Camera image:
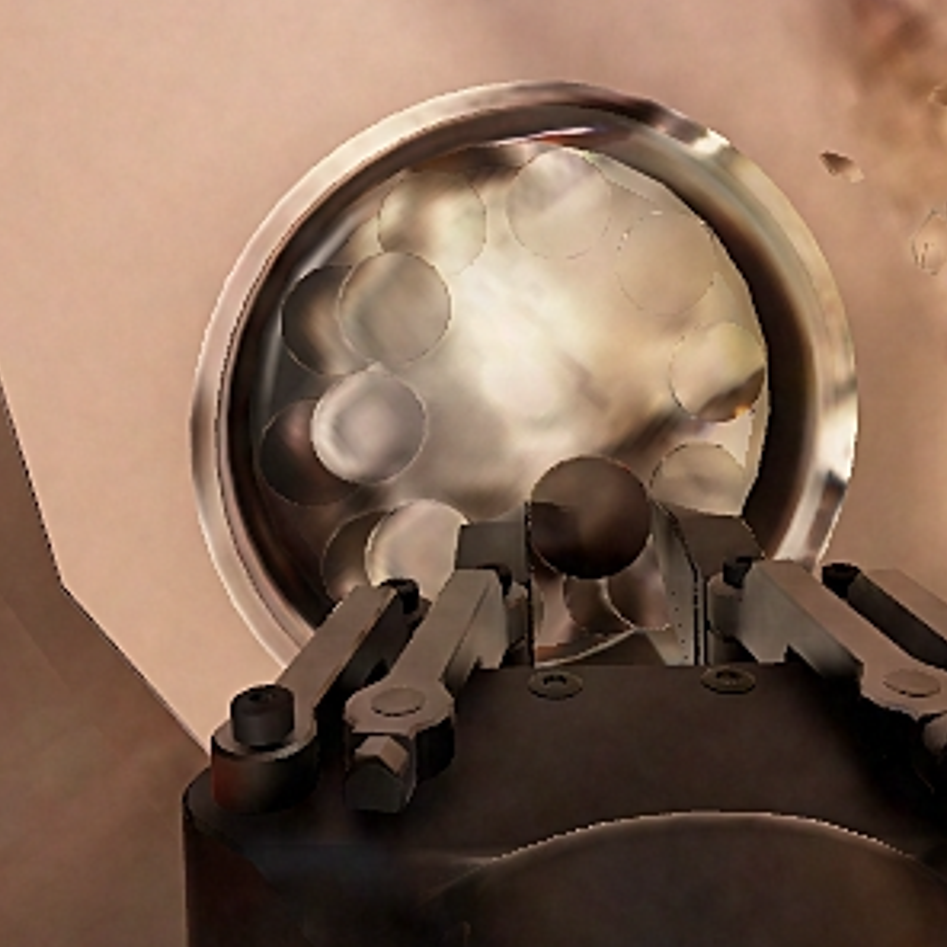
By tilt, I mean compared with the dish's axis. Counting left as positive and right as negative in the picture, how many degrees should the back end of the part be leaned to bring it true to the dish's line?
-12°

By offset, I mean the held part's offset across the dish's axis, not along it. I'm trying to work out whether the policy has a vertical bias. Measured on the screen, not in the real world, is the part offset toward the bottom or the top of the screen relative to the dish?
Bottom

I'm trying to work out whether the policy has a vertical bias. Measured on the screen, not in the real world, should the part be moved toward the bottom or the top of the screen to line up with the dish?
Top

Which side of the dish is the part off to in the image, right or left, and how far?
Right, 2.3 mm

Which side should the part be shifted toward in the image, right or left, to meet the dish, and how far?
Left, 2.3 mm
